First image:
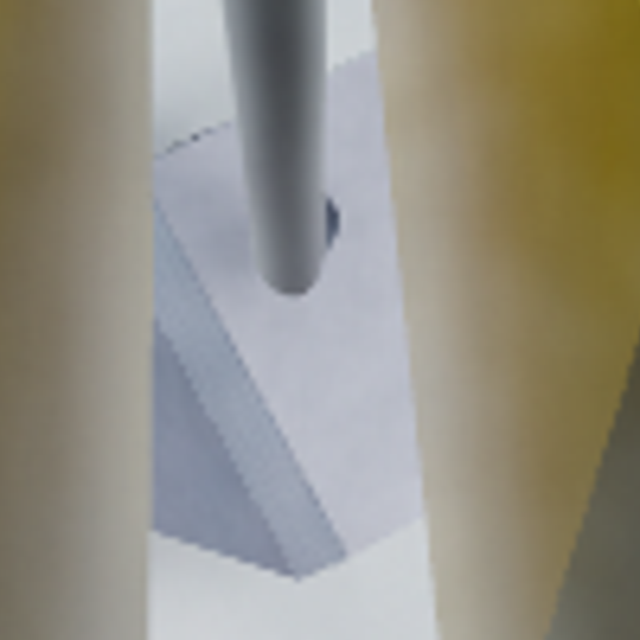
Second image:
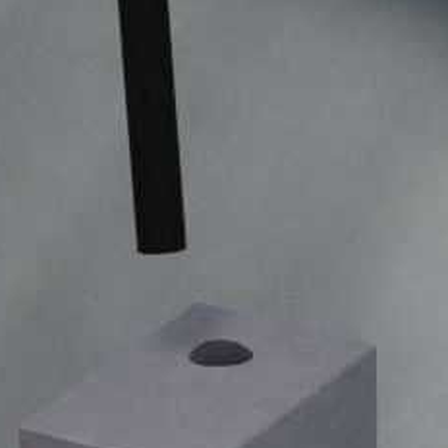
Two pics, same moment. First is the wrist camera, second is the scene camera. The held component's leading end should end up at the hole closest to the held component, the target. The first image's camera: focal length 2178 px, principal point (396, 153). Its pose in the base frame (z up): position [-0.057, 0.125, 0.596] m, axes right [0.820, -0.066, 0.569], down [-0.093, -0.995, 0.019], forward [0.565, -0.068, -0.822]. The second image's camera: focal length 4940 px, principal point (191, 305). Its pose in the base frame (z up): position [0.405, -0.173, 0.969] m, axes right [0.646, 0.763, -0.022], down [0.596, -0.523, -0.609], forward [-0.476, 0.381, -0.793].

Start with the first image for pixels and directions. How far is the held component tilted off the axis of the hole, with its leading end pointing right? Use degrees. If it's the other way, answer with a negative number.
+9.1

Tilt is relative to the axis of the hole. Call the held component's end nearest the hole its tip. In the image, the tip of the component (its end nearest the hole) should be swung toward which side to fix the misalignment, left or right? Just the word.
left

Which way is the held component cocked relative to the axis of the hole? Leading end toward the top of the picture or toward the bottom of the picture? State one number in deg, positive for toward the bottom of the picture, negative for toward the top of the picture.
+1.5

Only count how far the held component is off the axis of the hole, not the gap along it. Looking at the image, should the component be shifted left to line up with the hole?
No

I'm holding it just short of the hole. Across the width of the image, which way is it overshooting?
To the left.

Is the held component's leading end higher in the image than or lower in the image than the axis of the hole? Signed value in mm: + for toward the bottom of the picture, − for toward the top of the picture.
+7.5

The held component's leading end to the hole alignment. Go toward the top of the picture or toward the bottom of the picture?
Up

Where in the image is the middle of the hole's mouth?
(298, 227)

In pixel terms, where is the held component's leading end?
(290, 261)

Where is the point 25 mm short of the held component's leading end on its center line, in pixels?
(286, 196)

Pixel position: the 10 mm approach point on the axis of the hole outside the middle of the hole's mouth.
(311, 206)

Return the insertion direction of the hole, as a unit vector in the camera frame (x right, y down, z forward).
[-0.19, 0.25, 0.95]

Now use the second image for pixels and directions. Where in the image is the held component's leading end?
(161, 248)

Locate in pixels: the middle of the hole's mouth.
(220, 353)

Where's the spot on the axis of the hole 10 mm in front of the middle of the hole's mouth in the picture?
(219, 291)

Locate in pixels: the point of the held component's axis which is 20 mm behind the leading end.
(151, 113)

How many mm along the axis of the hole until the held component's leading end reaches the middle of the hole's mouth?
17.4 mm

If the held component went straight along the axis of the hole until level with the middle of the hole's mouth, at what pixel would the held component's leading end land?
(164, 356)

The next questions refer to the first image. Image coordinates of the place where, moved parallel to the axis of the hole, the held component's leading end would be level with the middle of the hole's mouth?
(267, 293)

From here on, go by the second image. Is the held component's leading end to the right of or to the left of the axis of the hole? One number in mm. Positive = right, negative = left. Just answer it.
-8.2

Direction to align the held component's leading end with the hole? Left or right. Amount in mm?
8.2 mm right
